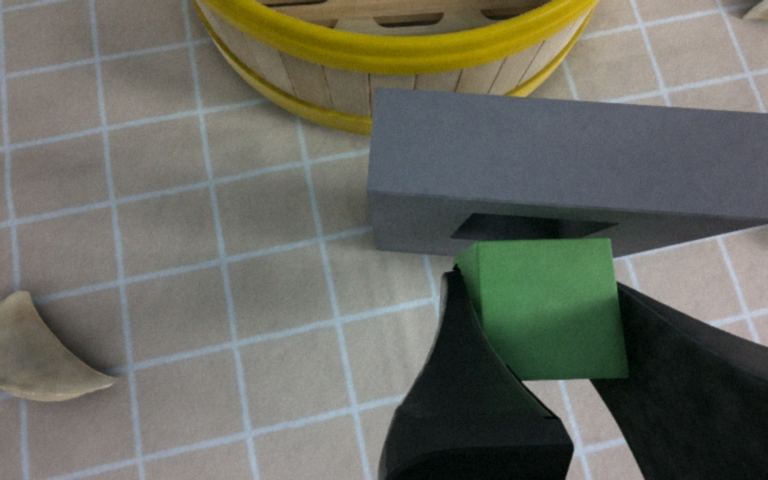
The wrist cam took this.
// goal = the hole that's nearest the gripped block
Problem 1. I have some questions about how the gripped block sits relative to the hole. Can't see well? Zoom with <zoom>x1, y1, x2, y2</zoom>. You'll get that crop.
<zoom>370, 120, 690, 440</zoom>
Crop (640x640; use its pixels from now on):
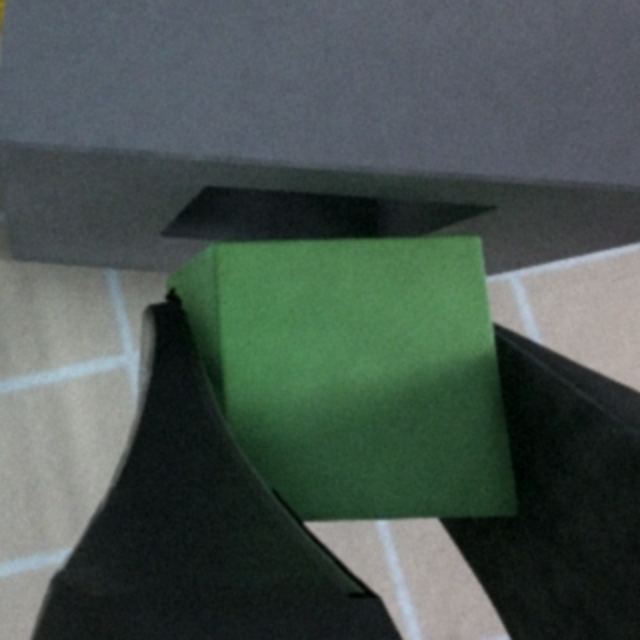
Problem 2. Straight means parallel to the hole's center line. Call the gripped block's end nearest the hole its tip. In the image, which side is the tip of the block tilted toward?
Left
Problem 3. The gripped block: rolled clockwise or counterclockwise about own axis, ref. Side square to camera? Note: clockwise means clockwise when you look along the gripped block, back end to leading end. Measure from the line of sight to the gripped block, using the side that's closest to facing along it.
Clockwise
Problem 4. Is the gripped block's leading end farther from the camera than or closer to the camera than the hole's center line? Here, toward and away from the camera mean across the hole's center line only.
Closer
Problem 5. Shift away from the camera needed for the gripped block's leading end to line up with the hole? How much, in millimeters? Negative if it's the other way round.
+7
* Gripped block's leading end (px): [300, 258]
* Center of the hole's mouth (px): [302, 223]
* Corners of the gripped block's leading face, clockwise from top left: [164, 277], [209, 240], [482, 233], [369, 271]
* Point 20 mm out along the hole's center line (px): [300, 351]
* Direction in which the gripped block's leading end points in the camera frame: [-0.03, -0.98, 0.19]
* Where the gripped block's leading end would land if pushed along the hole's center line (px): [301, 214]
